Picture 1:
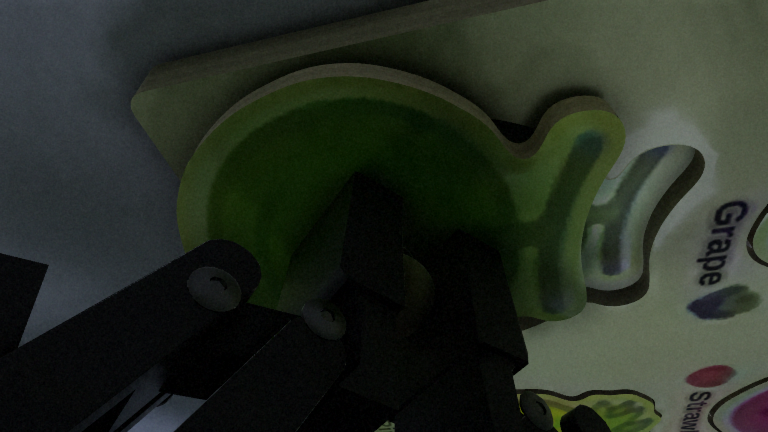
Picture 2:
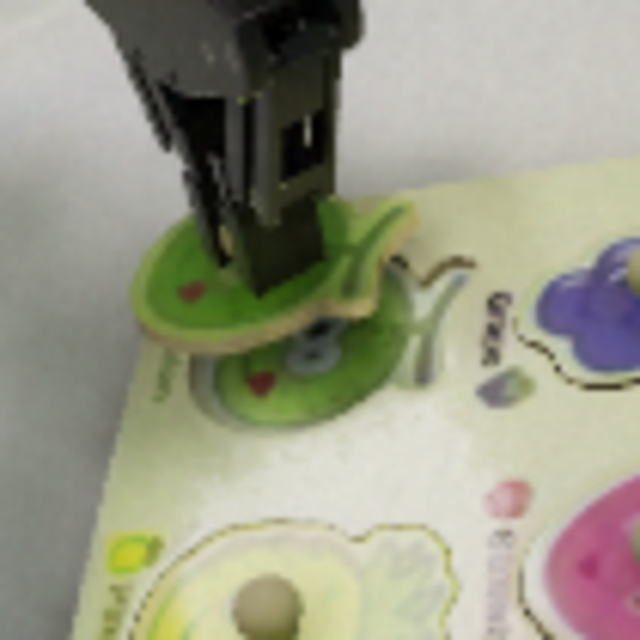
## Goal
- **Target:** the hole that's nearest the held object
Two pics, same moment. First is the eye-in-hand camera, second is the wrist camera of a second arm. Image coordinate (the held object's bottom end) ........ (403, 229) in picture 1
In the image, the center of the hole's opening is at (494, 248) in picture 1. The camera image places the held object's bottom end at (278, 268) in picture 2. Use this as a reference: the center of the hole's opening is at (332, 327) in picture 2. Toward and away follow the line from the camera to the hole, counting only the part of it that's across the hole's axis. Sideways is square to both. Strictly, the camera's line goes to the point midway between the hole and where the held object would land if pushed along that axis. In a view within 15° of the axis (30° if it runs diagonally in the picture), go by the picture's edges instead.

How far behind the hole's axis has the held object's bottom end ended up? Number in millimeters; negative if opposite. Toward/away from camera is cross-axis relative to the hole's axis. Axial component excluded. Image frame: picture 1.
-12.3

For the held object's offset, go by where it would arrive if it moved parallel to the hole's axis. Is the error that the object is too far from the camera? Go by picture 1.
No

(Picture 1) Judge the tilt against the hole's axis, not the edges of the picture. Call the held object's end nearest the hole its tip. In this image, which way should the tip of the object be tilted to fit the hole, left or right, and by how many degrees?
Right, 2 degrees

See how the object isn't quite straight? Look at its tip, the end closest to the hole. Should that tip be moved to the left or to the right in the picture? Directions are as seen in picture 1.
Right

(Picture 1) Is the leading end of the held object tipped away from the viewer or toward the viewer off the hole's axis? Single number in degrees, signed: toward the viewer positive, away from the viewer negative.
-7

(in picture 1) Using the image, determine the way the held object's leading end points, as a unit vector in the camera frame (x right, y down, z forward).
[0.02, -0.61, 0.79]

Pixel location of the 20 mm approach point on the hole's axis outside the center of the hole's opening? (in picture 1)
(509, 355)

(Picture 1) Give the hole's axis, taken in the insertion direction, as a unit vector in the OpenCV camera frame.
[0.04, -0.71, 0.70]

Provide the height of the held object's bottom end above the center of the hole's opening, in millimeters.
5.9 mm

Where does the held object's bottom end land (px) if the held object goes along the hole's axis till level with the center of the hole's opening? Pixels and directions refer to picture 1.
(404, 201)

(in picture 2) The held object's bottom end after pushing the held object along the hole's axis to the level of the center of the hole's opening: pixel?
(286, 289)

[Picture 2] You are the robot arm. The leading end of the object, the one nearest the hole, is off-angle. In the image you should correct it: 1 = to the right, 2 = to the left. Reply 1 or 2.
1

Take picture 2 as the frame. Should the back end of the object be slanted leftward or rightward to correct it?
It should be slanted leftward.
